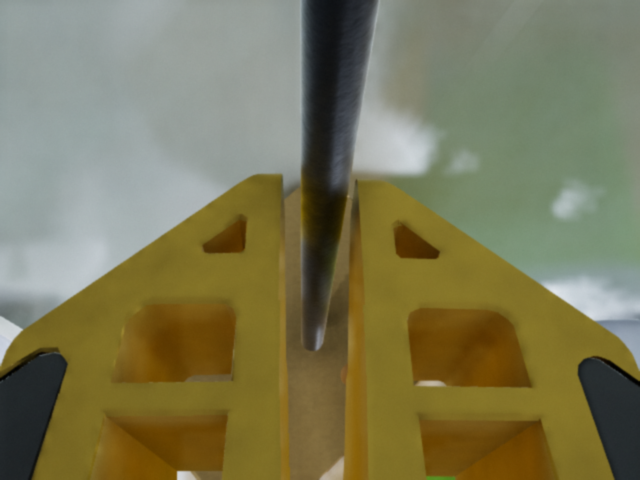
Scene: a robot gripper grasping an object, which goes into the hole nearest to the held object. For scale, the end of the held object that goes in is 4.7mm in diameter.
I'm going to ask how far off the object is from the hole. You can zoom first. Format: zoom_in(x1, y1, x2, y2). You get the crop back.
zoom_in(240, 210, 440, 410)
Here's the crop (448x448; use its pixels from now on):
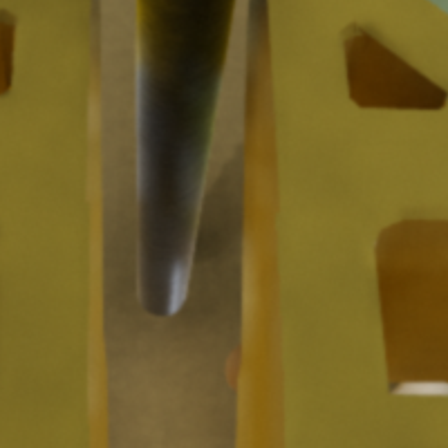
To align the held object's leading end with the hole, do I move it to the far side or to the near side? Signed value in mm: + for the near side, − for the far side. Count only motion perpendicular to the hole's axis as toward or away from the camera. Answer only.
9
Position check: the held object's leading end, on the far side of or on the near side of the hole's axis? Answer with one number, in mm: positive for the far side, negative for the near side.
9
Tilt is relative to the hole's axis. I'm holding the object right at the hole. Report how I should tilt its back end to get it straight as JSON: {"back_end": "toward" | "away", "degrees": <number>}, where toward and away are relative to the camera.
{"back_end": "away", "degrees": 4}
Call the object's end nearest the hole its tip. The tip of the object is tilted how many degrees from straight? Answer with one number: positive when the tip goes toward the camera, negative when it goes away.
-4°
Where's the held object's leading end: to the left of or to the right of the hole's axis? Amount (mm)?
6 mm left
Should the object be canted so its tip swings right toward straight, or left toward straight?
Right
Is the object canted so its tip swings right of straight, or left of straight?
Left
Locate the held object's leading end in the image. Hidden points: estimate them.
(161, 295)
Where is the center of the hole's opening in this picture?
(255, 369)
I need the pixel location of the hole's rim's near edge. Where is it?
(266, 397)
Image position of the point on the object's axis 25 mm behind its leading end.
(168, 202)
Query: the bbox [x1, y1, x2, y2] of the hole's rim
[225, 339, 286, 399]
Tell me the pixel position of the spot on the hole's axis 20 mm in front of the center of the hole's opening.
(236, 300)
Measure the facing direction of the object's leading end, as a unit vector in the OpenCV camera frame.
[-0.03, 0.41, 0.91]
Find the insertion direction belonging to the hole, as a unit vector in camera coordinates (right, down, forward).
[0.12, 0.43, 0.89]
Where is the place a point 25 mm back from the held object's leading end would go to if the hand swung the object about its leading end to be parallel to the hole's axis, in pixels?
(119, 193)
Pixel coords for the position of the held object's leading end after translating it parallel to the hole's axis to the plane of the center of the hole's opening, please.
(164, 303)
